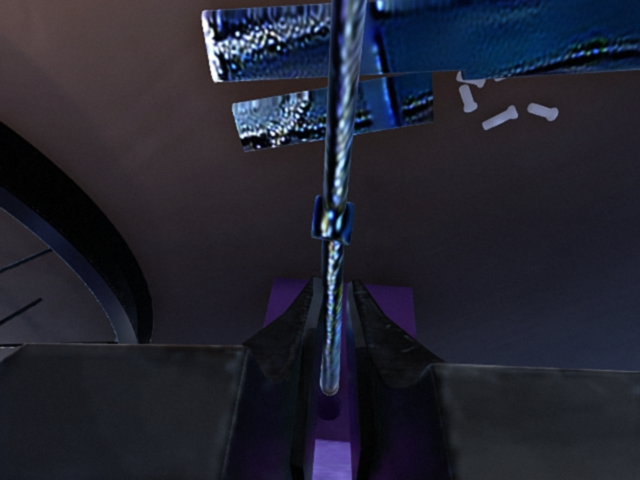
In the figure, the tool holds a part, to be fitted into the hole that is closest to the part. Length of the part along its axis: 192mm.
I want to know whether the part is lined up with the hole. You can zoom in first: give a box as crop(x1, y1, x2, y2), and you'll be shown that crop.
crop(260, 320, 370, 430)
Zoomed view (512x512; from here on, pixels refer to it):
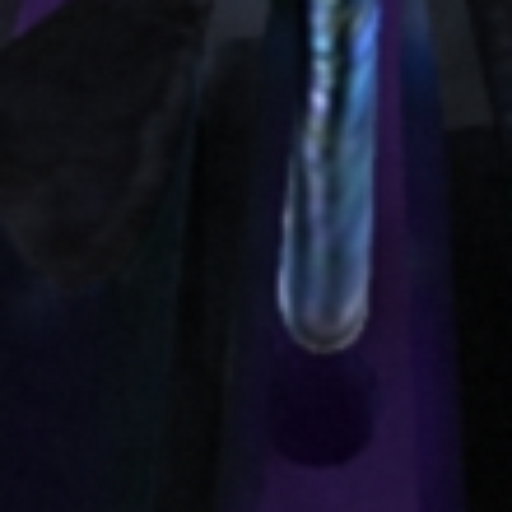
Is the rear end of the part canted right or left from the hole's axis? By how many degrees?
0 deg
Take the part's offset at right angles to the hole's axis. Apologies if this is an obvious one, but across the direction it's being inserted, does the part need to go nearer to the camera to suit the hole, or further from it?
nearer
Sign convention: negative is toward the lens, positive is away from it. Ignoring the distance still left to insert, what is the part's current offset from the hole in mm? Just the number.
6.3
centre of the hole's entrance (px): [320, 400]
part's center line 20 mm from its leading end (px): [332, 187]
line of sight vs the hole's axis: 26 deg
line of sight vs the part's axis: 28 deg
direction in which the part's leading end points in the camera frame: [-0.02, 0.73, 0.69]
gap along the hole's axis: 5.5 mm
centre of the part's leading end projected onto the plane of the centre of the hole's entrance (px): [322, 334]
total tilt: 0 deg
